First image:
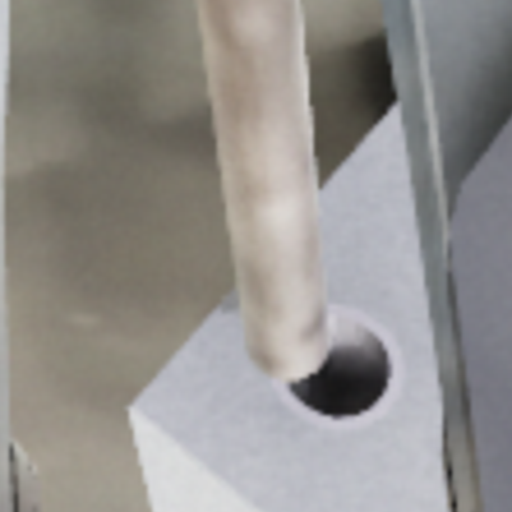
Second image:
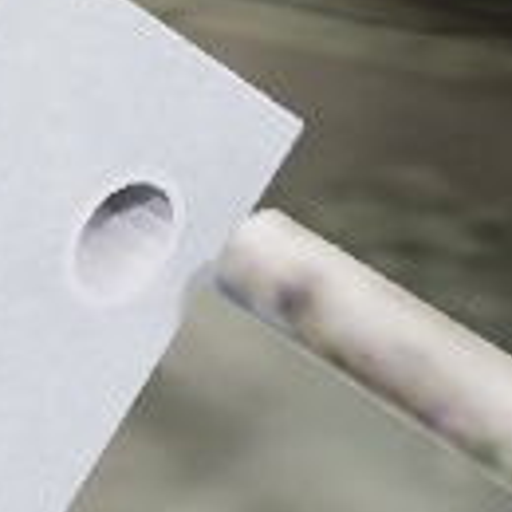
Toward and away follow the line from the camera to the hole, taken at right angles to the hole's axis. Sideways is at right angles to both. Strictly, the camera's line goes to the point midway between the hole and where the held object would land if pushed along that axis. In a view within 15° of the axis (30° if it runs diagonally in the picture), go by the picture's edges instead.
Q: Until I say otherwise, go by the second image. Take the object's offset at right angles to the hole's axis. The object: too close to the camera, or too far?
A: Too far
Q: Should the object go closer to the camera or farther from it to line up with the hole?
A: Closer
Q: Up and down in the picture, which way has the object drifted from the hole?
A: Up
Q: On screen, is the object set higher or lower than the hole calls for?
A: higher
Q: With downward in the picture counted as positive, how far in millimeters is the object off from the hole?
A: -4.0 mm
